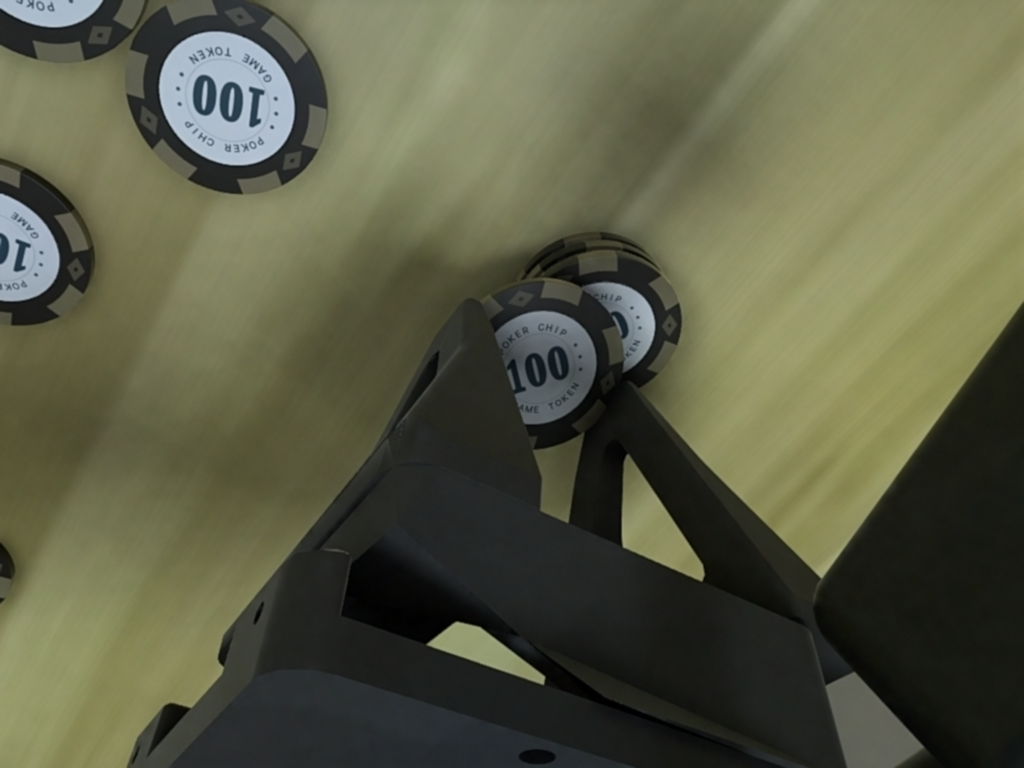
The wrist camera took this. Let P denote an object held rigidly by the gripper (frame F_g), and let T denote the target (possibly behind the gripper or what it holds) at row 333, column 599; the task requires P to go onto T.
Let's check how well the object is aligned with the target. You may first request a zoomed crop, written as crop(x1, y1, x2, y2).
crop(250, 80, 790, 620)
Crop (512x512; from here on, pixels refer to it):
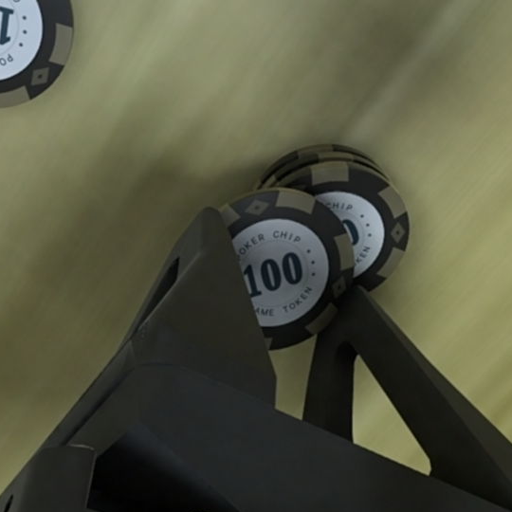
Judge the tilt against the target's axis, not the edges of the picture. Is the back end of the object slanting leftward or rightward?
It slants rightward.
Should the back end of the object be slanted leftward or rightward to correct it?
It should be slanted leftward.
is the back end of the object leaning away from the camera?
no
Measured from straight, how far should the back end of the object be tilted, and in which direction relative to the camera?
9.1°, away from the camera
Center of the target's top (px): [331, 240]
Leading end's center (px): [270, 269]
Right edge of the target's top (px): [409, 217]
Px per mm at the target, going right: 4.0
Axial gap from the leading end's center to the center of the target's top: 11.6 mm
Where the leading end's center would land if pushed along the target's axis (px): [265, 245]
